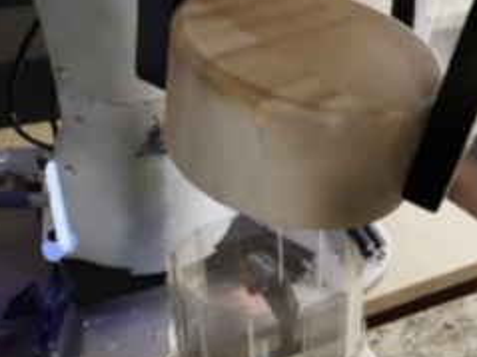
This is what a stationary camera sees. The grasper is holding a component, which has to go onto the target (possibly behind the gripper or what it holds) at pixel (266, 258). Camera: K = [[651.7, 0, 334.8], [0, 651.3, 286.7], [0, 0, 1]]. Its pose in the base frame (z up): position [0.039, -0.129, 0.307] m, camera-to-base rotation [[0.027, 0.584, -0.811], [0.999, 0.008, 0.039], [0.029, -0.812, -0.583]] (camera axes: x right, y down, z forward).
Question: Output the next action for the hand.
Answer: Tilt the component's tail end 11.5° left and 9.8° away from the camera, pivoting on its lower end. Move the component 5.8 mm left. Then slide it straight on.
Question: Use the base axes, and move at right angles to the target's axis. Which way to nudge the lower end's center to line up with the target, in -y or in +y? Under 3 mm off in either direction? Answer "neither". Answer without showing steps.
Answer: -y
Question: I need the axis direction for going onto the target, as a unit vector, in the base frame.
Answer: [0.00, 0.00, -1.00]
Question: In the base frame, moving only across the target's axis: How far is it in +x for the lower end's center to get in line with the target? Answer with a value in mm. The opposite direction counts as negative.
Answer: 0.2
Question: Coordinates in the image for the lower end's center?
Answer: (291, 149)
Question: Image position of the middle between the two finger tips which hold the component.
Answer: (298, 133)
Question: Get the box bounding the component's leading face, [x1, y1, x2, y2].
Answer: [162, 83, 411, 232]
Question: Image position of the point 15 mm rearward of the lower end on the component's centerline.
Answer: (307, 81)
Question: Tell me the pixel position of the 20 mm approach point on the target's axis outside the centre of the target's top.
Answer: (263, 175)
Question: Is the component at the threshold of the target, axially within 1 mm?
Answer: no
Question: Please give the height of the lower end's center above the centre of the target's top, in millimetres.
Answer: 25.6
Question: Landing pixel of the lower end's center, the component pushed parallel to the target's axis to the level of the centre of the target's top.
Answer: (293, 258)
